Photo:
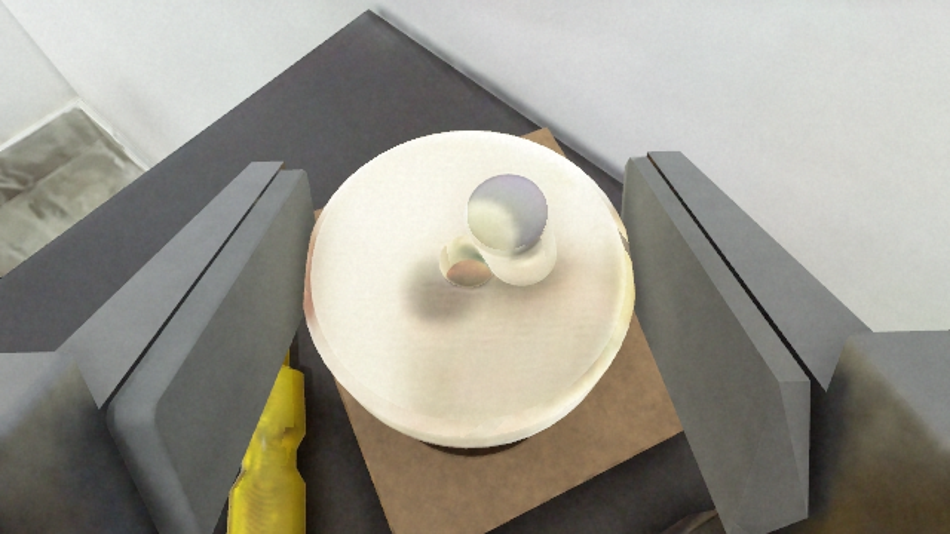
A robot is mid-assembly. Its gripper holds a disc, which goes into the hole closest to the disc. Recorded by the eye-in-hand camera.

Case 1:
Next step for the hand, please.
Tilt the disc's top 3.0 degrees right, pivoting on its leading end. Shift the disc 1 mm right and 7 mm to the far side. Then slide it straight in.
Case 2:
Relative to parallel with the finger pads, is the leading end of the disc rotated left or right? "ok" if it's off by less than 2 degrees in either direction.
ok
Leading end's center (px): (469, 297)
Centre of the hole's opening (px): (471, 358)
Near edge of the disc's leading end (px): (453, 448)
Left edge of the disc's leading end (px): (326, 284)
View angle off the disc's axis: 21.5 degrees
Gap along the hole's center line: 53 mm
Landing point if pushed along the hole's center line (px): (461, 388)
